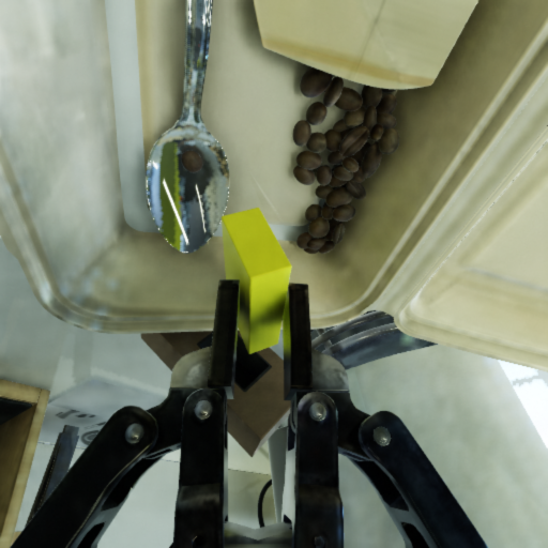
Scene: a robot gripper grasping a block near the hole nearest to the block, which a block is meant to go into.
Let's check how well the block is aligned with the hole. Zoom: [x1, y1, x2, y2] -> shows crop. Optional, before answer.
[110, 180, 350, 420]
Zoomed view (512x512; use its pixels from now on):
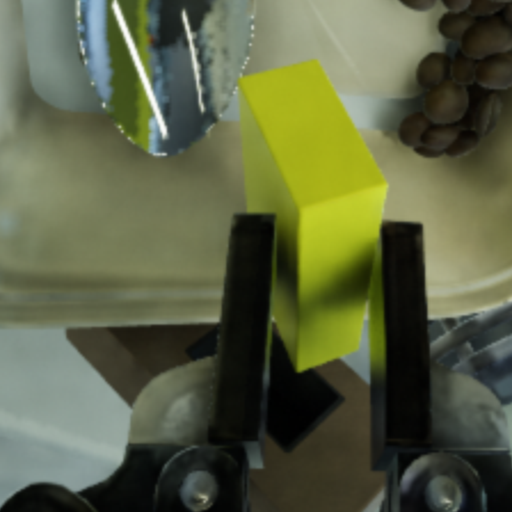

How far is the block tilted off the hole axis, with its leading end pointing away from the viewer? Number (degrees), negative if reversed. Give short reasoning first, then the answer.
If it were straight, the block would be seen about 34° from end-on
It's seen about 28° from end-on
Its rear end leans 34 - 28 = 6° toward the viewer, so its leading end points away from the viewer
=> 6

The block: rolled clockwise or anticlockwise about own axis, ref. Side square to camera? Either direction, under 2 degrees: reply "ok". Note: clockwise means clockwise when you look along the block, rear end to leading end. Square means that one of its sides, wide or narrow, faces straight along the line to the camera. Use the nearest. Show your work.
Across its leading end, its midline runs from (272, 316) to (333, 294)
Square to the camera, that would run from (270, 304) to (335, 306)
So it's rolled about 23° anticlockwise
=> Anticlockwise

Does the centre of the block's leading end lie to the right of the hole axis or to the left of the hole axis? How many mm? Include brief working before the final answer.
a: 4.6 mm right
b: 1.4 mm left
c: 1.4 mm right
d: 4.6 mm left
Leading end at (303, 305), hole at (264, 375)
Gap along the axis ≈ 29.1 mm
Pushed straight in, it lands at (285, 370)
Its miss has a component of 18.9 px to the right
Scale that way ≈ 4.08 px/mm
Offset = 18.9 / 4.08 = 4.6 mm
=> a

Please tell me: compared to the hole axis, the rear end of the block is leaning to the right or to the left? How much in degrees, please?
Left, 6 degrees

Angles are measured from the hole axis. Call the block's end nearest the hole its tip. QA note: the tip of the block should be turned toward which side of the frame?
Left

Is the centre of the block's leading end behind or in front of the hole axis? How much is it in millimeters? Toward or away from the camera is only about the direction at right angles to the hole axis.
Behind, 2.6 mm

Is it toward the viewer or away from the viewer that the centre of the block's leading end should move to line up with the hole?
Toward

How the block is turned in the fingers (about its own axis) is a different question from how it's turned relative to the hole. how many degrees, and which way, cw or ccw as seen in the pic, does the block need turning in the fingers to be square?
23° cw

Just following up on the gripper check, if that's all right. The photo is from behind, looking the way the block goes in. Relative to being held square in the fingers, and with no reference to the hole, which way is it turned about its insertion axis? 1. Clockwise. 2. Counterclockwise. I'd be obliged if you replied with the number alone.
2

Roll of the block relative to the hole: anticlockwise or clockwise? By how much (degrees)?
Clockwise, 24 degrees

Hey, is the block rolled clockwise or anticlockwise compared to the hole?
Clockwise
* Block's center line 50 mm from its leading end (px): (308, 162)
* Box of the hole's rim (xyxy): [190, 309, 339, 448]
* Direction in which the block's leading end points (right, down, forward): [-0.07, 0.58, 0.81]
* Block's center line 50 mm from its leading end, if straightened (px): (347, 142)
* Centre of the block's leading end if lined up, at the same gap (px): (280, 309)
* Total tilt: 9 degrees
